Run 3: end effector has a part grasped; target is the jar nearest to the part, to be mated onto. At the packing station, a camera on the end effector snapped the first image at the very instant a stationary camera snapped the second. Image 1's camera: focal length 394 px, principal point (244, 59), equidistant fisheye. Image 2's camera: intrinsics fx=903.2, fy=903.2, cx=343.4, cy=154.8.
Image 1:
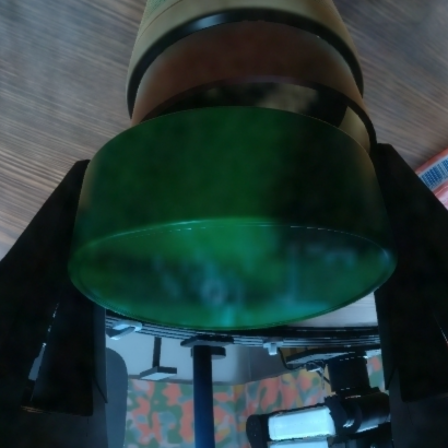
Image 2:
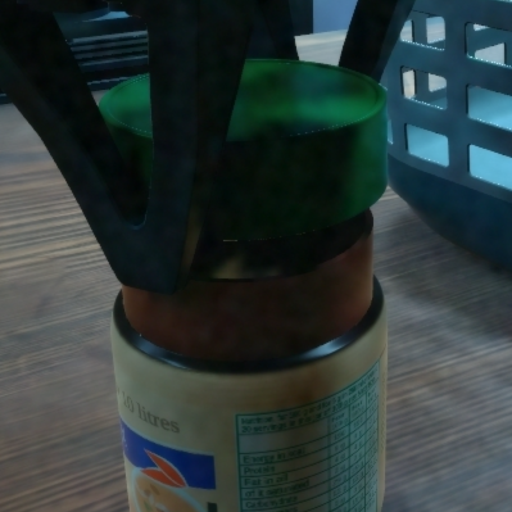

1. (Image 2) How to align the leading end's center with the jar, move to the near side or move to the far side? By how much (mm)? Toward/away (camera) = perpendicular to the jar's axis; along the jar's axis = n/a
6.3 mm to the near side
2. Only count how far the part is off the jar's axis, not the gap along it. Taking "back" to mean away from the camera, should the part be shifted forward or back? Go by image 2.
forward
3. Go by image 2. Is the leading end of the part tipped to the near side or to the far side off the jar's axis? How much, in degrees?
0.7° to the near side
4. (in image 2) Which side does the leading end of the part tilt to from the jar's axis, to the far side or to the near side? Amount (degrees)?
0.7° to the near side
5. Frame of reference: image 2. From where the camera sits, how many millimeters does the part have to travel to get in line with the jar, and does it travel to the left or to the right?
0.7 mm, to the left
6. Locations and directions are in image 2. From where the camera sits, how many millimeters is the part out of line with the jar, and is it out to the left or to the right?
0.7 mm, to the right
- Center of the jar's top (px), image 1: (252, 173)
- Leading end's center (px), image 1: (230, 208)
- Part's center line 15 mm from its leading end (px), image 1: (233, 269)
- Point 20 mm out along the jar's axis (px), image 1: (260, 250)
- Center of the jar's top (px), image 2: (247, 219)
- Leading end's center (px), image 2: (248, 179)
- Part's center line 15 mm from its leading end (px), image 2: (245, 119)
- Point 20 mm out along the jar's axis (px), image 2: (243, 138)
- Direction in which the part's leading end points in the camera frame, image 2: [0.01, 0.93, 0.36]
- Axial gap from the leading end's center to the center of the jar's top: 7.4 mm
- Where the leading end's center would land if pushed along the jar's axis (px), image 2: (249, 207)
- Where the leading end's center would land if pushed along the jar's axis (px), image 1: (229, 182)
